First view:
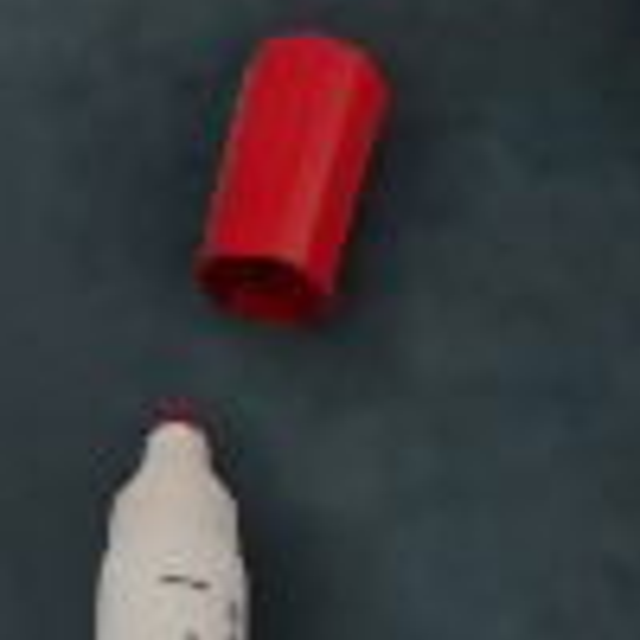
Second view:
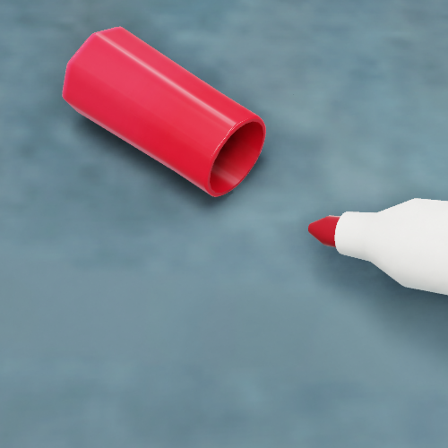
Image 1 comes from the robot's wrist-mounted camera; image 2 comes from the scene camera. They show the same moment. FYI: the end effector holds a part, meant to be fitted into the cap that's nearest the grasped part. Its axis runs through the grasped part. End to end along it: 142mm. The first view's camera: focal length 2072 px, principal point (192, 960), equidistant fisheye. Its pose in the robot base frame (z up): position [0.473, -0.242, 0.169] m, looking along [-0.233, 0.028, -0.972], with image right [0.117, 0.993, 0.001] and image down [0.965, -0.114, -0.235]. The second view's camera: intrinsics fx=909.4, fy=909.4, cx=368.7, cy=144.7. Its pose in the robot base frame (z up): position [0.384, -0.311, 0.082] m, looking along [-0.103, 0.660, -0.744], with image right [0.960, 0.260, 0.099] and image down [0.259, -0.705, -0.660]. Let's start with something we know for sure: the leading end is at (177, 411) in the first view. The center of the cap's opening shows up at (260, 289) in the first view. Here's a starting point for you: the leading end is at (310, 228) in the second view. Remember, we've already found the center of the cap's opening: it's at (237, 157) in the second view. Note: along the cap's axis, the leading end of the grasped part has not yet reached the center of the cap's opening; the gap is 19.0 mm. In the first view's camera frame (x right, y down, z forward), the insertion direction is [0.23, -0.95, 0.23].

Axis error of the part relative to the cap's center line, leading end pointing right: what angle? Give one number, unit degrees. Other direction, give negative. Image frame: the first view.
-9
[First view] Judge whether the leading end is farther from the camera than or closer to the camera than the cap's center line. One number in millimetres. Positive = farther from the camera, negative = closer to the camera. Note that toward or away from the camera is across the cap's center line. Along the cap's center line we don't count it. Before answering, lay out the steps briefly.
The first view: leading end at (177, 411), cap at (260, 289)
The second view: leading end at (310, 228), cap at (237, 157)
Let g be the gap along the axis, d the offset away from the first view's camera, and s the offset to the right in the first view
s ≈ -5.3 mm
In the first view it looks 15.3 mm out along the axis: 0.85 g + 0.52 d + 0.01 s = 15.3
In the second view it looks 3.1 mm across the axis (down is positive): 0.64 d - 0.77 s = 3.1
Solving: g = 19.0 mm, d = -1.5 mm
=> -1.5
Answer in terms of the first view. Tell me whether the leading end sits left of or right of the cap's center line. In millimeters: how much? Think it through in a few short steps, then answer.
Leading end at (177, 411), cap at (260, 289)
Gap along the axis ≈ 19.0 mm
Pushed straight in, it lands at (216, 269)
Its miss has a component of 47.4 px left
Scale that way ≈ 8.89 px/mm
Offset = 47.4 / 8.89 = 5.3 mm
=> Left, 5.3 mm
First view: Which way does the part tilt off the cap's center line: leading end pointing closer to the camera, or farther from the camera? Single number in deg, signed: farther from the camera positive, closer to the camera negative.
+23
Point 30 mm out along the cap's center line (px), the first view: (200, 518)
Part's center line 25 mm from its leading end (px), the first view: (173, 569)
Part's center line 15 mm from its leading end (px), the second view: (399, 240)
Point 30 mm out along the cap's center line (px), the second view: (387, 252)
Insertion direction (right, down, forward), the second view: [-0.81, -0.48, 0.32]
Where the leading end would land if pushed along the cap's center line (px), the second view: (216, 166)
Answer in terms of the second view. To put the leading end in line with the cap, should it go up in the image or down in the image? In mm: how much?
Up, 3.1 mm
